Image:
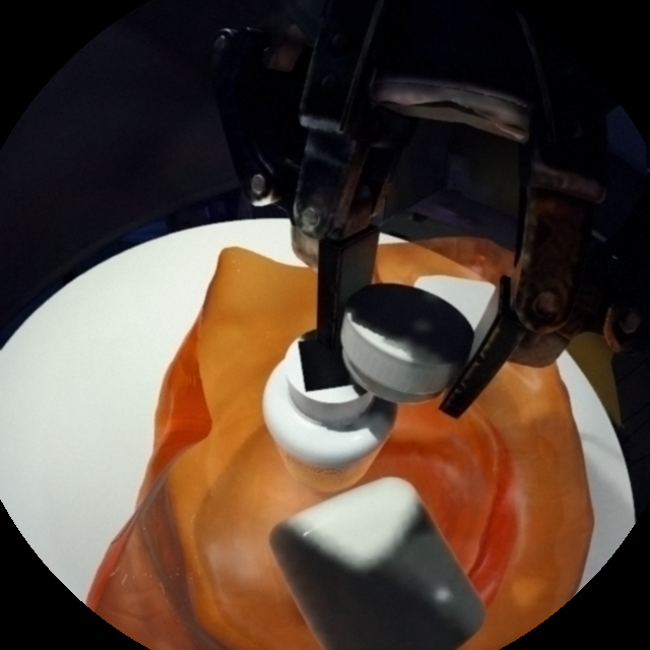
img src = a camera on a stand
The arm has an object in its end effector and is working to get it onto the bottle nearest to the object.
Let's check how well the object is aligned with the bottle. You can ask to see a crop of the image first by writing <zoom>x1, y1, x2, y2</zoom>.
<zoom>180, 140, 530, 490</zoom>
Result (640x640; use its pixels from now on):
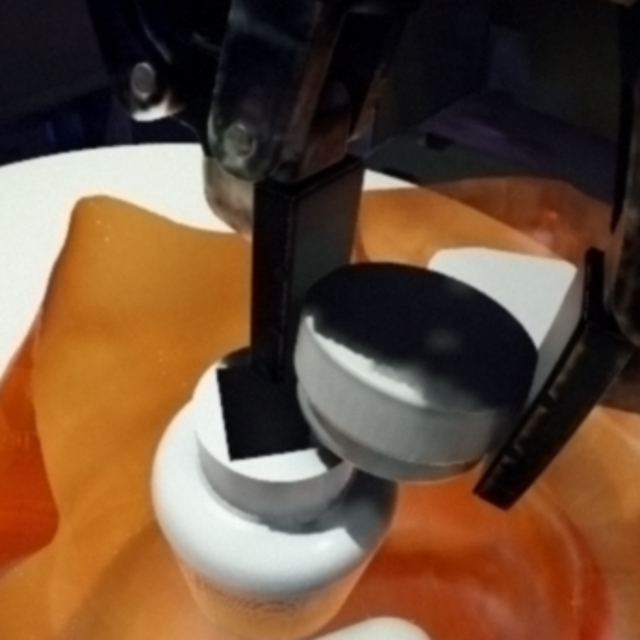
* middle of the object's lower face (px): [398, 400]
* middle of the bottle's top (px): [279, 403]
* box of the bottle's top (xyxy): [192, 343, 367, 481]
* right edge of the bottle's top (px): [367, 421]
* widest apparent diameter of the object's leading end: 203 px
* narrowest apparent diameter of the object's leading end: 135 px
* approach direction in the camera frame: [-0.01, 0.72, 0.69]
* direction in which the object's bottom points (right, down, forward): [-0.10, 0.80, 0.59]
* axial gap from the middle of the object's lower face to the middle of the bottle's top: 4 mm
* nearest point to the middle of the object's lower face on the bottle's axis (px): [280, 389]
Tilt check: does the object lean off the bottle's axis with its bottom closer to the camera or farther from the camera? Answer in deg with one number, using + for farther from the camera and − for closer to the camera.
-8
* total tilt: 9°
